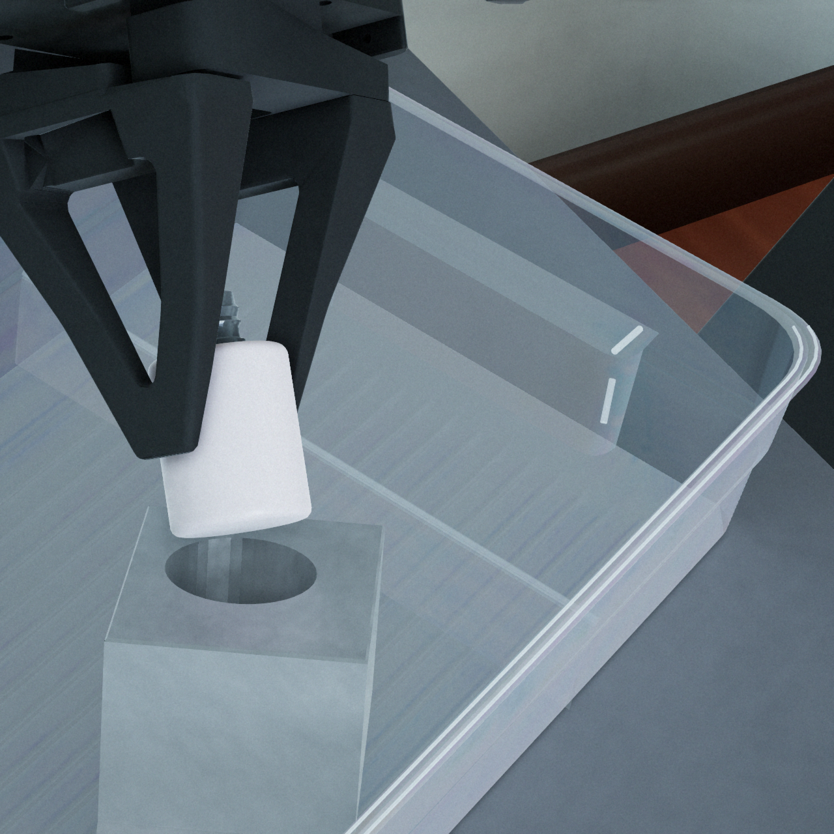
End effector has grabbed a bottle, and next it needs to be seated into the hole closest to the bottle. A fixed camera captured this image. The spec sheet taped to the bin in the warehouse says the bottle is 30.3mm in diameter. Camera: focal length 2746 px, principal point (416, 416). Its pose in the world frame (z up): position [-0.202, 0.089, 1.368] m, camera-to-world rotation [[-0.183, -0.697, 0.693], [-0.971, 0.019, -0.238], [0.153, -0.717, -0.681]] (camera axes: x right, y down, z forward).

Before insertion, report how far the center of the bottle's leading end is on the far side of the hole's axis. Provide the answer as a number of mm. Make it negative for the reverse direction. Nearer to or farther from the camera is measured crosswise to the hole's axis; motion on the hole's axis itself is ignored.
0
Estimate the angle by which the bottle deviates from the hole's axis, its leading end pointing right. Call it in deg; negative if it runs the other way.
12
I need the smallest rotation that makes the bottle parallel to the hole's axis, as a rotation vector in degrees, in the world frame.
[6, -31, -2]
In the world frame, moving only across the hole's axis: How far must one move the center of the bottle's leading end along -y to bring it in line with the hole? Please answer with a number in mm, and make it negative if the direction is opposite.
0
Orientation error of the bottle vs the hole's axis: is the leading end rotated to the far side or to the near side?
Near side
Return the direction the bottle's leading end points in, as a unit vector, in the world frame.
[-0.79, -0.10, -0.60]
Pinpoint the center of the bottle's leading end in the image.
(242, 527)
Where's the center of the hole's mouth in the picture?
(241, 570)
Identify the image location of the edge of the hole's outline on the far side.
(242, 537)
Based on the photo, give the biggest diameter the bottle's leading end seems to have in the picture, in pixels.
141 px
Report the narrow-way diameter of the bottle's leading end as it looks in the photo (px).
12 px
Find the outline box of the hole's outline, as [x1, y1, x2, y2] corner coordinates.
[165, 537, 316, 604]
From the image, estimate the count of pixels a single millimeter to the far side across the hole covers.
2.0
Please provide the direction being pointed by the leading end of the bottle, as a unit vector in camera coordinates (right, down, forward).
[0.15, 0.98, -0.11]
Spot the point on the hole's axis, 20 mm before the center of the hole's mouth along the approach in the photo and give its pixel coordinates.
(245, 484)
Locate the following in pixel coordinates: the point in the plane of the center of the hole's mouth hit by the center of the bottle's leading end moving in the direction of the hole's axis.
(240, 569)
